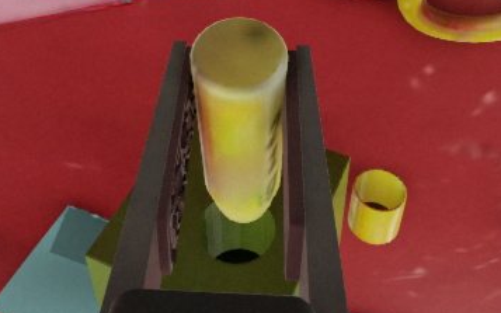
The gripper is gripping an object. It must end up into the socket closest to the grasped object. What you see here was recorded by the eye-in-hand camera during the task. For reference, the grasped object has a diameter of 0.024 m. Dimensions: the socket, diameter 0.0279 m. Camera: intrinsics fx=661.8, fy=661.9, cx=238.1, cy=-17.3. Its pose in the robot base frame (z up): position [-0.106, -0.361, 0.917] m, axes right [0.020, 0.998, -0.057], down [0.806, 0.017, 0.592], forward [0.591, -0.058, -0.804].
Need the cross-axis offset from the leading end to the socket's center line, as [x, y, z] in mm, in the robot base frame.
[0.0, -3.1, -4.2]

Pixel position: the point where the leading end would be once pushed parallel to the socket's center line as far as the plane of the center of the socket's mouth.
[244, 238]

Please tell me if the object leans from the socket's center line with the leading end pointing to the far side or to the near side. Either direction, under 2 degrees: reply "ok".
far side

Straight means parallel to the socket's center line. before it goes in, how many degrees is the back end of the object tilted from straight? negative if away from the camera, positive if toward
+11°

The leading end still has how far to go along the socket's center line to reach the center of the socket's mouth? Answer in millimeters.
23.7 mm

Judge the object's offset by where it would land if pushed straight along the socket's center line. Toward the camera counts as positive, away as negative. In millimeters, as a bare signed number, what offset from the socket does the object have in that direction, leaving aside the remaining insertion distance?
4.5

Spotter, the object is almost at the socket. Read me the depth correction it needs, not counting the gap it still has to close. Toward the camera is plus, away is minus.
-4.5 mm

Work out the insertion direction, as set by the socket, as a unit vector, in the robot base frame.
[1.00, 0.00, 0.00]

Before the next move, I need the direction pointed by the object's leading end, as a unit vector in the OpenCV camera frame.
[0.02, 0.67, 0.74]

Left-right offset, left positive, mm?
-2.7 mm

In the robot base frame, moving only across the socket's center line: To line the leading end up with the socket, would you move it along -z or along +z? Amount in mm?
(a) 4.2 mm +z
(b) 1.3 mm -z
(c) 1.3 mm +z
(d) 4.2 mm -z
d

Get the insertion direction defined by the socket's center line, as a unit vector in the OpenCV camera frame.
[0.02, 0.81, 0.59]

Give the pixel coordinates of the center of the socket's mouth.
[236, 227]

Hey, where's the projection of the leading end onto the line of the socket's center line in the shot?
[235, 187]

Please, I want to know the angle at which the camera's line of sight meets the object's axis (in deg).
24

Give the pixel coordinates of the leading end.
[243, 197]
